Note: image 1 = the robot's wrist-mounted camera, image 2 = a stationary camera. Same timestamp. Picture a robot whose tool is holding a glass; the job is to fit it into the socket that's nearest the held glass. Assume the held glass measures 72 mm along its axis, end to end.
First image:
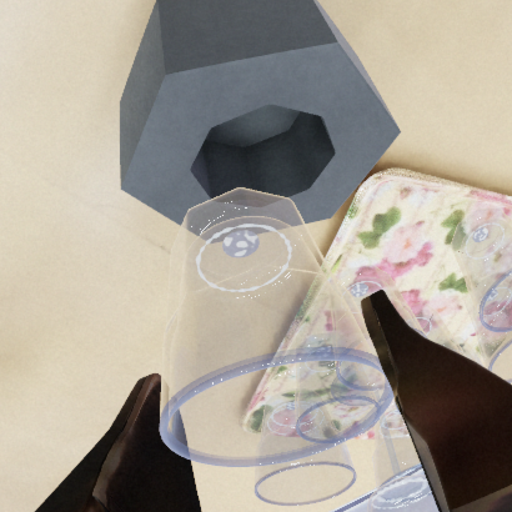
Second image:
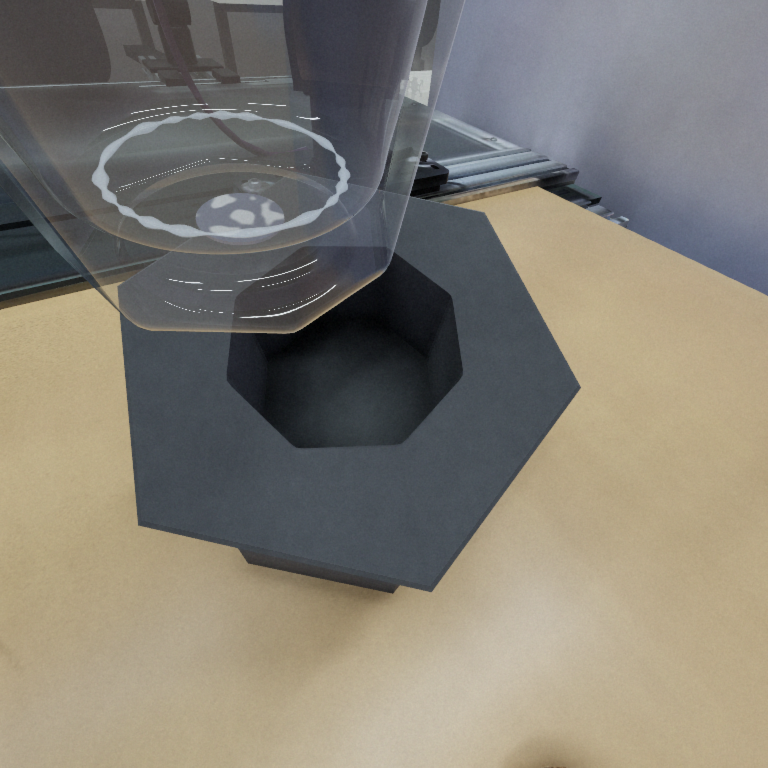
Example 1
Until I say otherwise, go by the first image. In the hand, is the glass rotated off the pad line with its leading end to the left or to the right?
Left
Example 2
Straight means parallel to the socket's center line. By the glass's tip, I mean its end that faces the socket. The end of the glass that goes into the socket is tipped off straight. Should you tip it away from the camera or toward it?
toward
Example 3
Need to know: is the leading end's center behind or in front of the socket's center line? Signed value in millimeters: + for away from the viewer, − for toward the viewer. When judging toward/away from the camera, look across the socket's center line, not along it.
2
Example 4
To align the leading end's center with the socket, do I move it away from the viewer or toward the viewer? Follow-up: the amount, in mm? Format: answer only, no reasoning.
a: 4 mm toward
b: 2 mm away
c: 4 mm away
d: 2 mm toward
d
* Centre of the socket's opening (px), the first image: [264, 161]
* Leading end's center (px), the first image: [239, 239]
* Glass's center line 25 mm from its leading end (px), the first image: [251, 292]
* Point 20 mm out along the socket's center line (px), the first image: [275, 200]
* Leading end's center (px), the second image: [244, 231]
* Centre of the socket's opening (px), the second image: [347, 335]
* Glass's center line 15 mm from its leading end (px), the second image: [222, 128]
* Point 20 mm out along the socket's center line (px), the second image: [344, 283]
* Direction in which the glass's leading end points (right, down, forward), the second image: [-0.12, 0.56, 0.82]
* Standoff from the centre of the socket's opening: 32 mm
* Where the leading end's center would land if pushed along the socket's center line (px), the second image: [280, 330]
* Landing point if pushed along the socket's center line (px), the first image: [226, 173]
